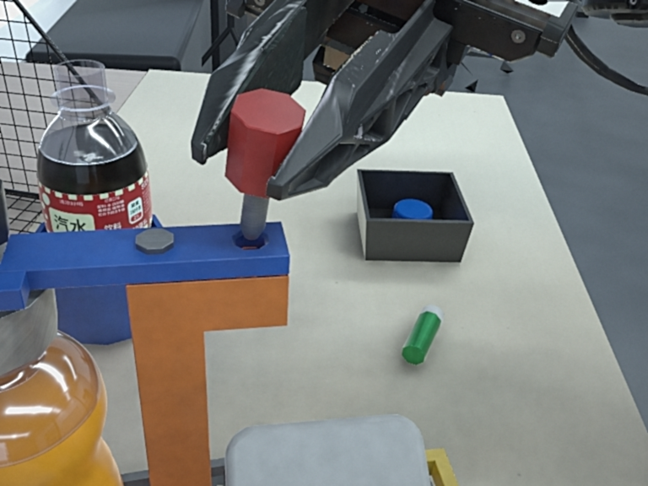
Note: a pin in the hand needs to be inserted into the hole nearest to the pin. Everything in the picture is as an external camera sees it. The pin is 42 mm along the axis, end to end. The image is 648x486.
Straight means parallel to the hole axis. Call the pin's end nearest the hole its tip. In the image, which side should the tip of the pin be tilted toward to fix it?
Right
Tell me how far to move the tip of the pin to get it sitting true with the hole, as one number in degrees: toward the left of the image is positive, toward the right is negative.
-6°
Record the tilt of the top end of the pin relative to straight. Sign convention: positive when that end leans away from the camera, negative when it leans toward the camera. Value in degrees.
-11°
